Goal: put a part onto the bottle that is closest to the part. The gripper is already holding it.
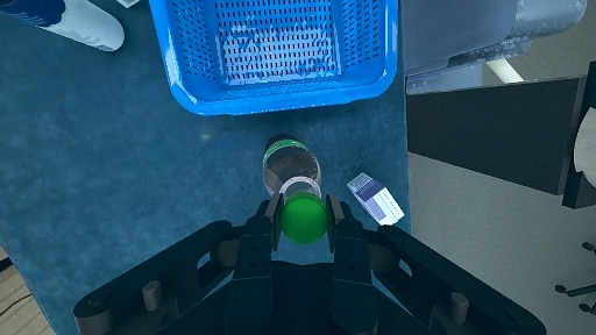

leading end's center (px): x=304, y=214
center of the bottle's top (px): x=303, y=205
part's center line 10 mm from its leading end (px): x=304, y=218
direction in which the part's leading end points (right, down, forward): [0.04, -0.06, 1.00]
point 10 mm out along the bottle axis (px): x=305, y=211
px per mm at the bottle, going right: 1.4
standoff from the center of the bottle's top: 7.0 mm
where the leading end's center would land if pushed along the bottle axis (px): x=302, y=209
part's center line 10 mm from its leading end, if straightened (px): x=306, y=221
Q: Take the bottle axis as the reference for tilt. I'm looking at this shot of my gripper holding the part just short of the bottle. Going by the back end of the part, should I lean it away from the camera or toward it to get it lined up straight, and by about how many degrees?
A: Away from the camera, 14°
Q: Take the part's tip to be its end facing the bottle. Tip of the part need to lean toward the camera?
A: Yes
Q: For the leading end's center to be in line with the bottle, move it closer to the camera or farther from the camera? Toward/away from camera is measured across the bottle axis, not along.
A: closer
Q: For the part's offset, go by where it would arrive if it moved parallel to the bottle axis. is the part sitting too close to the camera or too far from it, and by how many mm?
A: too far from the camera, 2.7 mm
